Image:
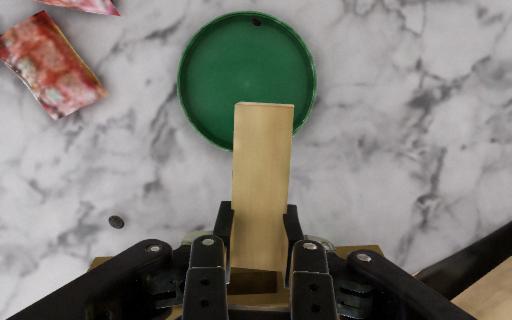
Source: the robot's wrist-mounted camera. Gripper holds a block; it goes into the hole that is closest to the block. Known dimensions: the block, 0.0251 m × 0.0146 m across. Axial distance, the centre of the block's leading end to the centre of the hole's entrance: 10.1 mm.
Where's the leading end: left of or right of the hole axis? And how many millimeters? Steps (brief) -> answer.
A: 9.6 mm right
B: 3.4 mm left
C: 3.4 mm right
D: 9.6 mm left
Leading end at (257, 262), hole at (250, 282)
Gap along the axis ≈ 10.1 mm
Pushed straight in, it lands at (257, 279)
Its miss has a component of 7.0 px right
Scale that way ≈ 2.05 px/mm
Offset = 7.0 / 2.05 = 3.4 mm
Answer: C
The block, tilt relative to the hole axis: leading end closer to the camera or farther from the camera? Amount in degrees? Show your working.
Leading end at (257, 262)
50 mm back along its center line: (262, 161)
If it were straight, that would be at (253, 166)
The difference has a component of 7.1 px farther from the camera
At about 0.87 px/mm, that's 7.1 / 0.87 = 8.2 mm
Its back end leans asin(8.2 / 50) = 9° that way, so its leading end points closer to the camera
Answer: closer, 9 degrees
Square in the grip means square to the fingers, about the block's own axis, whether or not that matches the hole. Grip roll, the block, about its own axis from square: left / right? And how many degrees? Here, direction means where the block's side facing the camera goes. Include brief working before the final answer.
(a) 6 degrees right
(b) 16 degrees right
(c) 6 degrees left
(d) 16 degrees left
Across its leading end, its midline runs from (231, 259) to (283, 264)
Square in the fingers, that would run from (231, 261) to (283, 263)
So it's rolled about 6° left
Answer: c
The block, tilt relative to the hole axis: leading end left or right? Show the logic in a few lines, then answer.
Leading end at (257, 262)
50 mm back along its center line: (262, 161)
If it were straight, that would be at (253, 166)
The difference has a component of 9.4 px right
At about 2.26 px/mm, that's 9.4 / 2.26 = 4.2 mm
Its back end leans asin(4.2 / 50) = 5° that way, so its leading end points left
Answer: left
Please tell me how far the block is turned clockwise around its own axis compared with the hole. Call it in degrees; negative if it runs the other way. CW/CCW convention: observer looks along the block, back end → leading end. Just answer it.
8
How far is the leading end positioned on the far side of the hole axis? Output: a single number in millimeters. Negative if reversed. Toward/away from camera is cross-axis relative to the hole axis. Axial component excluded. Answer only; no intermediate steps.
2.5
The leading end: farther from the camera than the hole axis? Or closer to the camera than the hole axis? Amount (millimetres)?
farther, 2.5 mm
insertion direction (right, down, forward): [0.03, 0.93, 0.38]
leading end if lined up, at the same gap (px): (250, 265)
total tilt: 10 degrees
